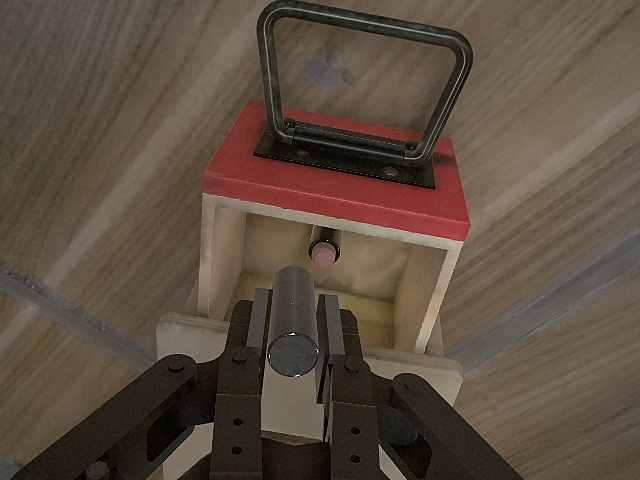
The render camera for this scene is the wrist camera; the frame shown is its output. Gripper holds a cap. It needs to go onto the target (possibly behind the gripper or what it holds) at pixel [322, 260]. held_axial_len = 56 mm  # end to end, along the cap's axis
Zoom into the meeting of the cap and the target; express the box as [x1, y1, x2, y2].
[200, 200, 390, 390]
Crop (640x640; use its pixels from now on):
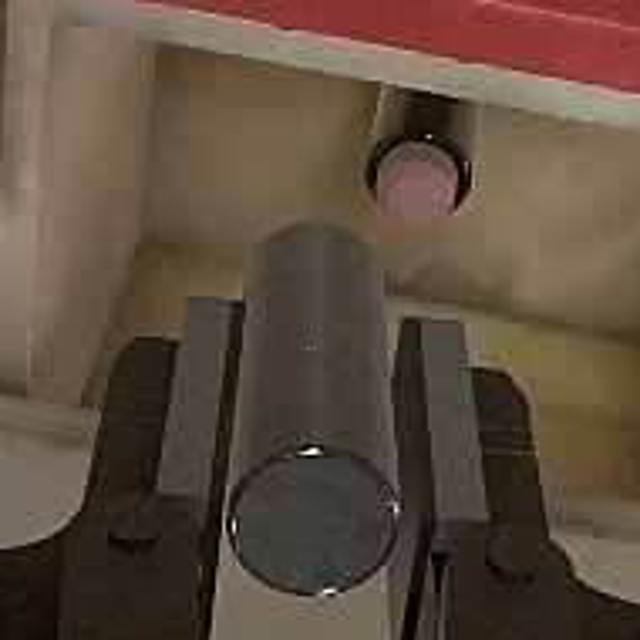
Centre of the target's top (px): (413, 204)
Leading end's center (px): (312, 286)
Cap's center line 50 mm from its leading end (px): (312, 491)
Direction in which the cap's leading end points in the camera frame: [-0.05, -0.36, 0.93]
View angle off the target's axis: 36.6°
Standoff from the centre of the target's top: 28.2 mm
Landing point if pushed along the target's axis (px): (340, 162)
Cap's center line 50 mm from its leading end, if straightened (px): (248, 572)
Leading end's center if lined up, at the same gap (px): (392, 330)
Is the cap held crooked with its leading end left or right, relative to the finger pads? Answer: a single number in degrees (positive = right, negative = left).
-0.2
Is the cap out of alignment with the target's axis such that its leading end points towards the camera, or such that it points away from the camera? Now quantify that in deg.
Away, 14.1°
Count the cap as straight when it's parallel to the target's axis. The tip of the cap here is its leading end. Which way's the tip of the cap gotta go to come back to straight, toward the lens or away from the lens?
Toward
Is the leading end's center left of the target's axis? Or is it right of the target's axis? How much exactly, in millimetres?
Left, 11.4 mm
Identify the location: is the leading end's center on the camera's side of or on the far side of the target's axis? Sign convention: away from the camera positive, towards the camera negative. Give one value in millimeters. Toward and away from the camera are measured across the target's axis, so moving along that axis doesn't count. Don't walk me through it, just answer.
-4.9
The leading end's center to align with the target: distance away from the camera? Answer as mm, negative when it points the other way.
4.9
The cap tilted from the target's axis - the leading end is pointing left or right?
Left
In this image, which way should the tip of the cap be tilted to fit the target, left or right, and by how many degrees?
Right, 6.0 degrees
